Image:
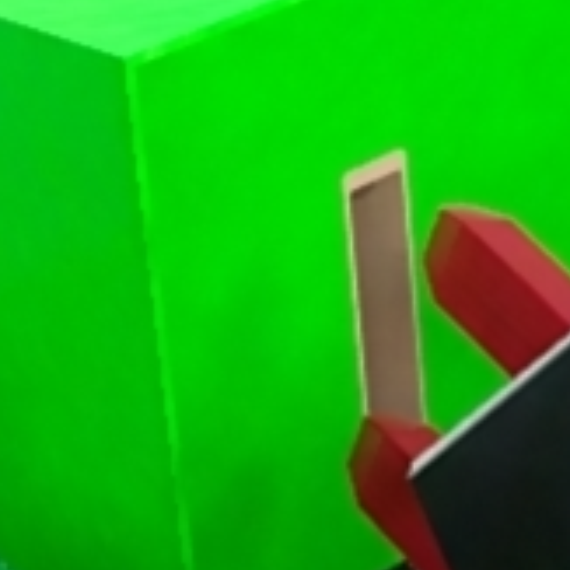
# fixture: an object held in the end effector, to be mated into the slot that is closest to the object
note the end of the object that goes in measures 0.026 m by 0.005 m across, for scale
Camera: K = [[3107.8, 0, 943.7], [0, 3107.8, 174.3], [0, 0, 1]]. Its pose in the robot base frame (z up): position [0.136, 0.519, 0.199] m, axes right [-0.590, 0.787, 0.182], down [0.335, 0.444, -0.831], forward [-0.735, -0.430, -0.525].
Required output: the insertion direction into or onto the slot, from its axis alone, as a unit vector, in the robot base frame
[0.00, -0.97, -0.23]
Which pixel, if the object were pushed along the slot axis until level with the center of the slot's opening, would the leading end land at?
x=300, y=296
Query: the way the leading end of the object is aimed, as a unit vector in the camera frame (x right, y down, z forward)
[-0.65, -0.54, 0.54]
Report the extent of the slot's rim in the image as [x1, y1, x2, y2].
[348, 167, 425, 492]
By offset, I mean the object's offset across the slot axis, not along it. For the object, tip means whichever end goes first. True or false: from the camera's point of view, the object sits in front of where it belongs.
True
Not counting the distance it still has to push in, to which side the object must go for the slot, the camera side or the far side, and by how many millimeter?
To the far side, 11 mm.
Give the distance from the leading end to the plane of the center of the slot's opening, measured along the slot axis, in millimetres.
11 mm
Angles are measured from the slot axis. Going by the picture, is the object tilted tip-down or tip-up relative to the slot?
tip-up
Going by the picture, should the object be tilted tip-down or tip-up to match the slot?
tip-down
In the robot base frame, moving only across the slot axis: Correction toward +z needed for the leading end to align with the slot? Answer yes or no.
no
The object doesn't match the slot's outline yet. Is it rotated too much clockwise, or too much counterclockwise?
It's rotated too much clockwise.
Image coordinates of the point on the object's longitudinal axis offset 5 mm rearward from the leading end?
x=441, y=373
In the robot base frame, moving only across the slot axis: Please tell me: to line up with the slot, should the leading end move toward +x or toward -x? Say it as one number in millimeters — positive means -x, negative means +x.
9
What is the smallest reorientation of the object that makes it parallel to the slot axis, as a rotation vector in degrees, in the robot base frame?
[16, -3, 11]
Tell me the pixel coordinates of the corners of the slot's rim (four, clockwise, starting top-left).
x=348, y=192, x=402, y=167, x=425, y=463, x=374, y=492
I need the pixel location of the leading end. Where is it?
x=403, y=335
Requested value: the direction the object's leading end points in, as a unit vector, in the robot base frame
[-0.19, -0.98, 0.05]
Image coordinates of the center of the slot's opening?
x=388, y=331
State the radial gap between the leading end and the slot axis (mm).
11 mm
